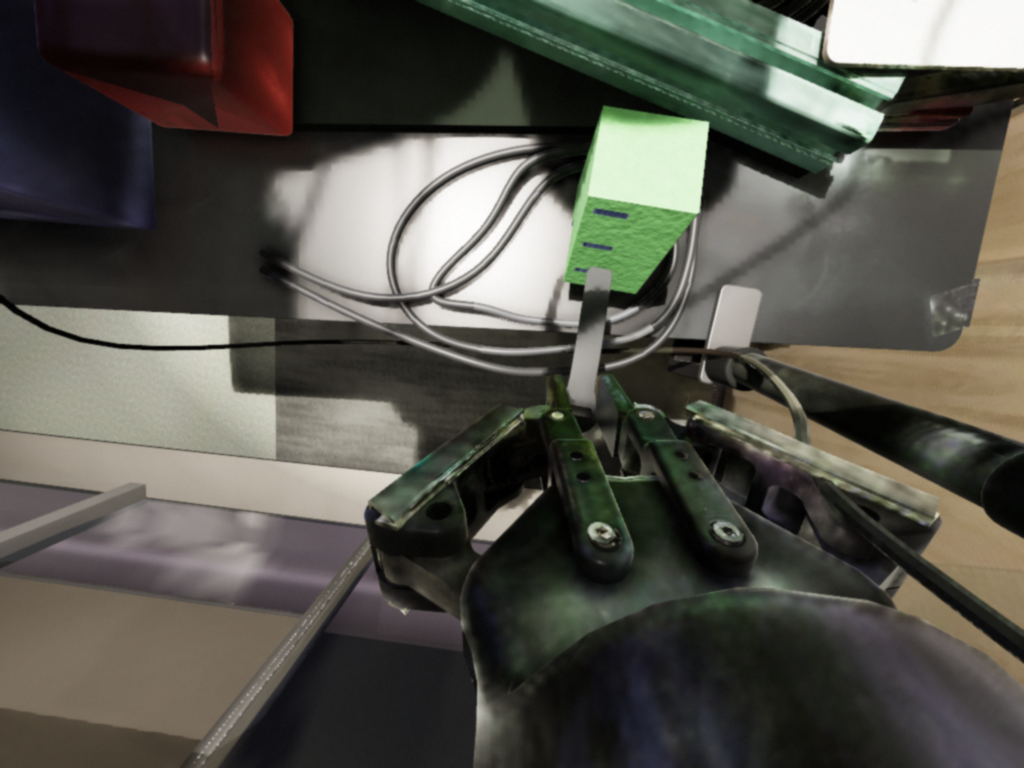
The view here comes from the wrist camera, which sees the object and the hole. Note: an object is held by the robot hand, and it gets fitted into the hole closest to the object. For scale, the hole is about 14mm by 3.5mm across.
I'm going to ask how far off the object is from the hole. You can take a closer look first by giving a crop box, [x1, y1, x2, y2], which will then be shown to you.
[520, 190, 690, 360]
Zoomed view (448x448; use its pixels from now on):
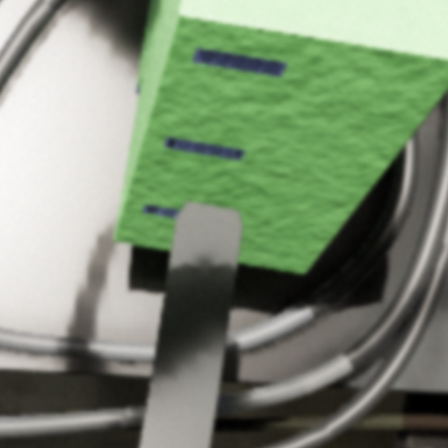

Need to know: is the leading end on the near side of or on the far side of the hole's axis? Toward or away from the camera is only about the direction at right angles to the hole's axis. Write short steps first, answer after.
Leading end at (212, 206), hole at (204, 148)
Gap along the axis ≈ 13.5 mm
Pushed straight in, it lands at (222, 141)
Its miss has a component of 8.7 px to the near side
Scale that way ≈ 2.98 px/mm
Offset = 8.7 / 2.98 = 2.9 mm
=> near side
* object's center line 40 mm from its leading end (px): (179, 409)
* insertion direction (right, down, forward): [0.19, -0.97, 0.18]
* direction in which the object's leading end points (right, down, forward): [0.18, -0.98, 0.12]
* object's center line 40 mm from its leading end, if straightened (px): (181, 406)
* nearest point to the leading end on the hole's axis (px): (194, 212)
